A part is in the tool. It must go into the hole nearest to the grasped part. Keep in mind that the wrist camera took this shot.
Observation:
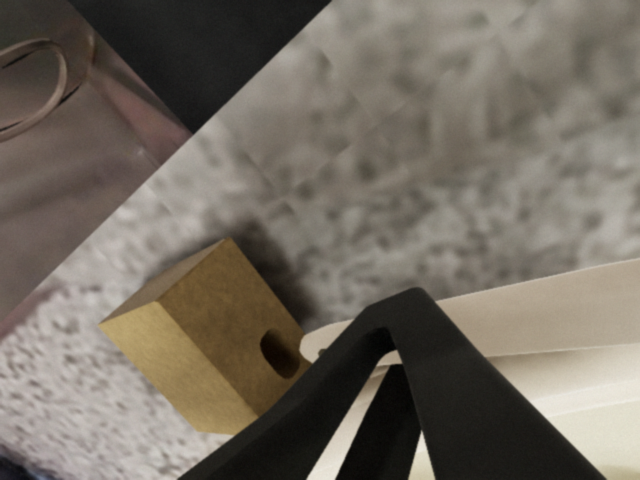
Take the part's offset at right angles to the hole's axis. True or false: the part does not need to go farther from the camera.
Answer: True
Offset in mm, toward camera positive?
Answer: -5 mm
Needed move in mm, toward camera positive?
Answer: 5 mm
